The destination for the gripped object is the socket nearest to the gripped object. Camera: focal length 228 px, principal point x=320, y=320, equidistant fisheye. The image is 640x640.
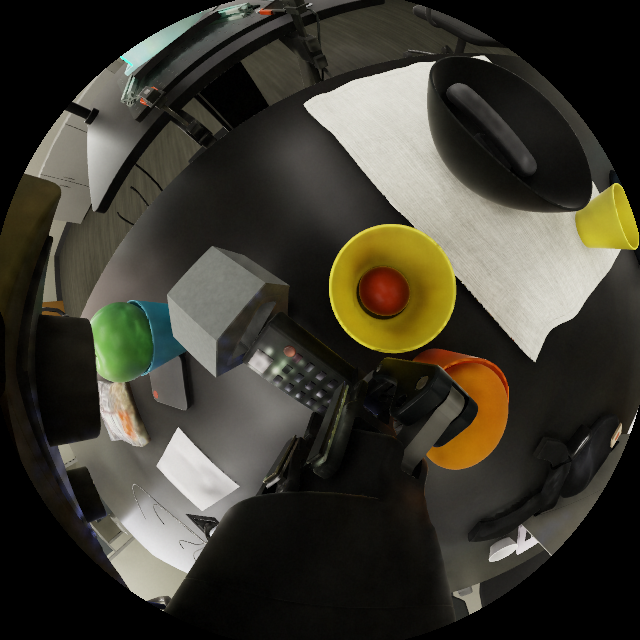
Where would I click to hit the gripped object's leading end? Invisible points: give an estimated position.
x=259, y=335
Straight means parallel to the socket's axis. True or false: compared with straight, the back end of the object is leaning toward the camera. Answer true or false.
false
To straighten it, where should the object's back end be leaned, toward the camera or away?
It should be leaned toward the camera.
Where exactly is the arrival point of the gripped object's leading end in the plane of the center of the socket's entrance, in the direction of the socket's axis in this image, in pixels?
x=255, y=332
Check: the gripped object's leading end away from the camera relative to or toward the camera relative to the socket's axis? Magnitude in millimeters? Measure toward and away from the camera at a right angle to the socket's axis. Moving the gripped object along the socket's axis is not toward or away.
Unclear from this view: probably between 5 mm away and 16 mm away. A closer look or another angle would help.
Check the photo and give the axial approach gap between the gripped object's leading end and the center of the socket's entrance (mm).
4 mm
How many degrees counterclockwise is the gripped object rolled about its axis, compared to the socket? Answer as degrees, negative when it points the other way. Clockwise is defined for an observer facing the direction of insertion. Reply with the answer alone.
12.6
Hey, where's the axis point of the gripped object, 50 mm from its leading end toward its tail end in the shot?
x=312, y=375
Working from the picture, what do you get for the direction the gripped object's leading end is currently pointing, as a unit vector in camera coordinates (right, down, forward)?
[-0.78, -0.62, -0.12]
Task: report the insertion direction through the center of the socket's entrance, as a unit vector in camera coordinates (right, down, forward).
[-0.82, -0.57, 0.11]
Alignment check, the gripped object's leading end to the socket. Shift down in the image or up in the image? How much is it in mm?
up, 1 mm
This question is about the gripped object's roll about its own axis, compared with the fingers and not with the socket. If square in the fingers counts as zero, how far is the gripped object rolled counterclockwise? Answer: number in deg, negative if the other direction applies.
13.3
